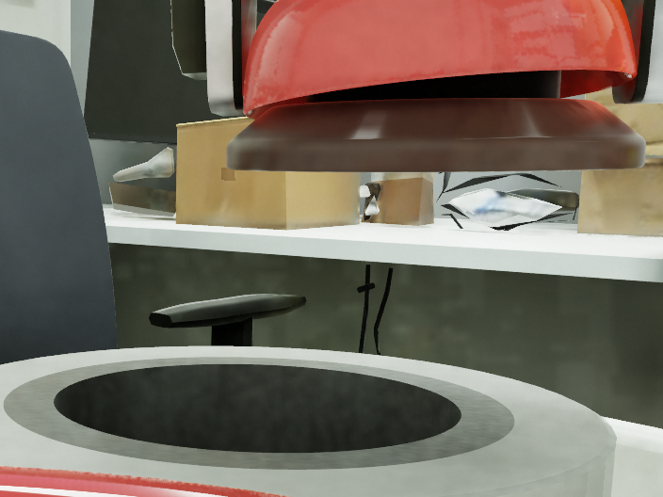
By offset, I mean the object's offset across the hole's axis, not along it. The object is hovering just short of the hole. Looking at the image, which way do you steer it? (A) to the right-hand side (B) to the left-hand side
B
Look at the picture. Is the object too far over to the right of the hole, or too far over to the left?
right
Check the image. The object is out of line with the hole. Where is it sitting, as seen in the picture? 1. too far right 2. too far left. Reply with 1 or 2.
1
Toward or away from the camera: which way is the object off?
Away from the camera
